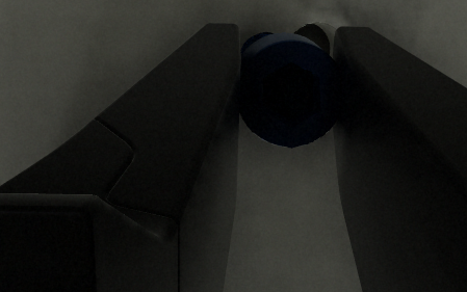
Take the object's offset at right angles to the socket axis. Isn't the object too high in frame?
No

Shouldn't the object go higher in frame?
Yes

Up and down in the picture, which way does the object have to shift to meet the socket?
Up

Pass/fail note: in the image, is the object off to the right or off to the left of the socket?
Off to the left

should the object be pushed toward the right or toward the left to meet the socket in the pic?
toward the right

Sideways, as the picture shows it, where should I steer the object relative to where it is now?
Further right

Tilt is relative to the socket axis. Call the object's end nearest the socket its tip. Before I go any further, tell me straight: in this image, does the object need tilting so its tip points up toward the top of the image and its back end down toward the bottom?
No

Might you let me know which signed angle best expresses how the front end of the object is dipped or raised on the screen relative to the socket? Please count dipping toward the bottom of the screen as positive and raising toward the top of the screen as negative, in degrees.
-5°
